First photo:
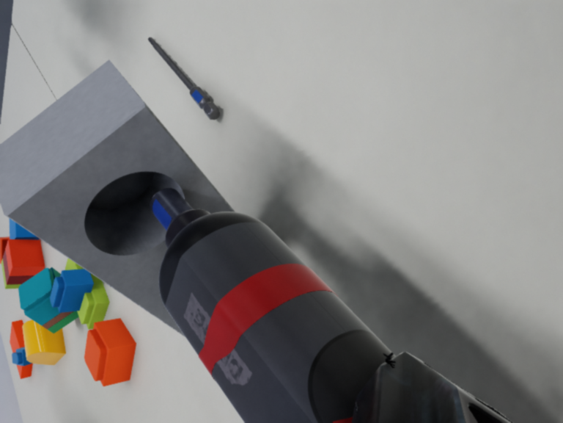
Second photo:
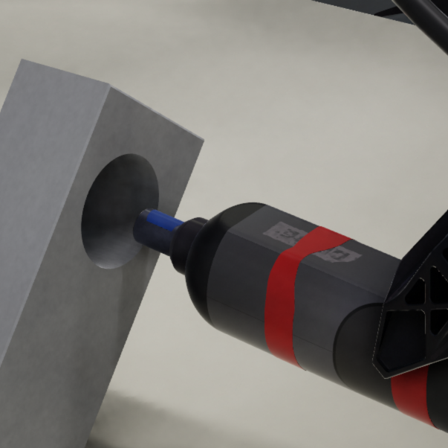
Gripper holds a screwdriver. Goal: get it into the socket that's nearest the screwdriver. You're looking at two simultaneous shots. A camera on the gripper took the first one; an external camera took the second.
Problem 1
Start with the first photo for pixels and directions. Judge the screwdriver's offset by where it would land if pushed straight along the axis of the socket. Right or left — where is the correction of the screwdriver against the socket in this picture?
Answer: Left
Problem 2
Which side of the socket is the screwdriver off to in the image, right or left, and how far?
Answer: Right, 9.5 mm
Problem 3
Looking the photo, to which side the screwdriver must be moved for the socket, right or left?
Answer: Left
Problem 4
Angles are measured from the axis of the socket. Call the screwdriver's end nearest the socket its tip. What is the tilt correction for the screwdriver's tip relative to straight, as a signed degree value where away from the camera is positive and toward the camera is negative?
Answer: +3°
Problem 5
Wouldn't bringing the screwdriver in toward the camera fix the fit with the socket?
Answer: No
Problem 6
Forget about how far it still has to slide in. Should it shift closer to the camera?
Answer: No
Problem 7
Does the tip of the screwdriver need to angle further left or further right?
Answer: Further right
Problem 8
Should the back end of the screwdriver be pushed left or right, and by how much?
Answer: Left, 4°
